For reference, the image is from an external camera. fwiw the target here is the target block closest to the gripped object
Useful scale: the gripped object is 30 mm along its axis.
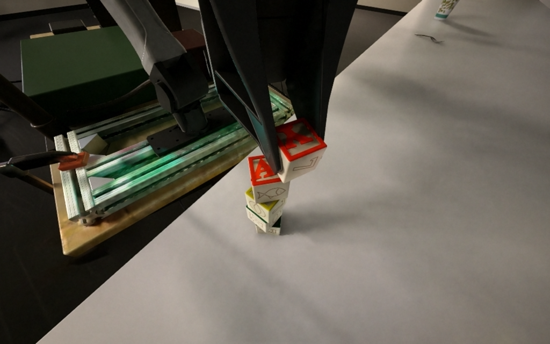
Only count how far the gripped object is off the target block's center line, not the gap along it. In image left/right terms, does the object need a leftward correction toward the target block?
Yes

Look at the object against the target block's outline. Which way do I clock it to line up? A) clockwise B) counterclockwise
A

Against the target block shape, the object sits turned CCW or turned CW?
CCW

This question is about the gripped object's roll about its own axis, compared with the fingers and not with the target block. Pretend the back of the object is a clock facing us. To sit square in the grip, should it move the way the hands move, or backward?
It should move the way the hands move, 7.3°.

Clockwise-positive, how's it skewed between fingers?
-7.3°

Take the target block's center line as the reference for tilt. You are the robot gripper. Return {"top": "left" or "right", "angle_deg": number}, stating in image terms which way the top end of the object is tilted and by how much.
{"top": "right", "angle_deg": 3.5}

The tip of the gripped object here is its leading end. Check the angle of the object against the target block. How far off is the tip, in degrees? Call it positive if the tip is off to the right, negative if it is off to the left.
-3.5°

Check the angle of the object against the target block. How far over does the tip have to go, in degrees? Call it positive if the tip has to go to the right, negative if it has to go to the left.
+3.5°

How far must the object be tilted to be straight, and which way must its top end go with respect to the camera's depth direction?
6.1 degrees, top end away from the camera

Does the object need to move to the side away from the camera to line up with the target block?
No

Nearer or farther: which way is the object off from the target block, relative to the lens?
Farther

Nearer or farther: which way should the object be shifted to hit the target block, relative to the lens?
Nearer
